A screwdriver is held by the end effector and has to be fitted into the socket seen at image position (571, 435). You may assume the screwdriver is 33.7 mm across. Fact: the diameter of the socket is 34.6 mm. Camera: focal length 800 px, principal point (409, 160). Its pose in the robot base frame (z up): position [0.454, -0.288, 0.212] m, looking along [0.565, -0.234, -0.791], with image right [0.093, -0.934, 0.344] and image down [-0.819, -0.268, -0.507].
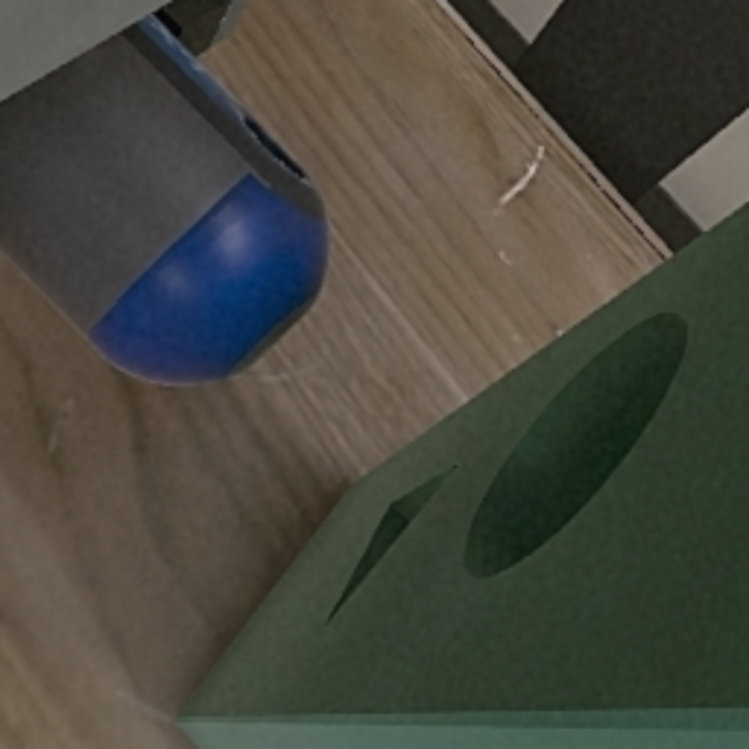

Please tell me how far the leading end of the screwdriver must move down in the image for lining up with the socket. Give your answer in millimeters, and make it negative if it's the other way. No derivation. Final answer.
-13.9

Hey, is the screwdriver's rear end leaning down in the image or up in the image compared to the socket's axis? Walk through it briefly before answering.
Leading end at (283, 336)
30 mm back along its center line: (120, 169)
If it were straight, that would be at (118, 182)
The difference has a component of 12.2 px up in the image
At about 7.91 px/mm, that's 12.2 / 7.91 = 1.5 mm
Its rear end leans asin(1.5 / 30) = 3° that way, so its leading end points down in the image
Answer: Up

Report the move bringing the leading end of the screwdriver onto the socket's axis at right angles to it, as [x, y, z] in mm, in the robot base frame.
[3.9, -2.4, 22.3]

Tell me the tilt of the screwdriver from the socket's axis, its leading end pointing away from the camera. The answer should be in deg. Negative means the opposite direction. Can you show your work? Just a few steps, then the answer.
If it were straight, the screwdriver would be seen about 94° from end-on
It's seen about 87° from end-on
Its rear end leans 94 - 87 = 7° closer to the camera, so its leading end points farther from the camera
Answer: 7

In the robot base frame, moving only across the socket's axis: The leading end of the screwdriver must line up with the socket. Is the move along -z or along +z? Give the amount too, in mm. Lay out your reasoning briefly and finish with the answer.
Move down in the image ≈ -13.9 mm, along [-0.76, 0.47, -0.44]
Move farther from the camera ≈ -18.0 mm, along [0.37, -0.23, -0.90]
z: -13.9 × -0.44 + -18.0 × -0.9 = 22.3 mm
Answer: +z, 22.3 mm

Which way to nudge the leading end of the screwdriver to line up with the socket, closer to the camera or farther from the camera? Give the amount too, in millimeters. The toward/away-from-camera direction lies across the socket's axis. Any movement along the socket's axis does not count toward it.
Closer, 18.0 mm

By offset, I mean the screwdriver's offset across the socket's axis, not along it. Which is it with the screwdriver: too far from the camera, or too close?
Too far from the camera, 18.0 mm.

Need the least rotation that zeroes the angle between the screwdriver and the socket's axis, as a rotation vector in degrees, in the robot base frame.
[-6, 4, 0]

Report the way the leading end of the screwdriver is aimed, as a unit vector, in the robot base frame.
[-0.52, -0.85, -0.12]
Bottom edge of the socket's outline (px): (464, 570)
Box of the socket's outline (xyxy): [463, 312, 687, 577]
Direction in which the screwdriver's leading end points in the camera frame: [0.70, 0.71, 0.00]
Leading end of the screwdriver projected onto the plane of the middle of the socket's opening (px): (465, 505)
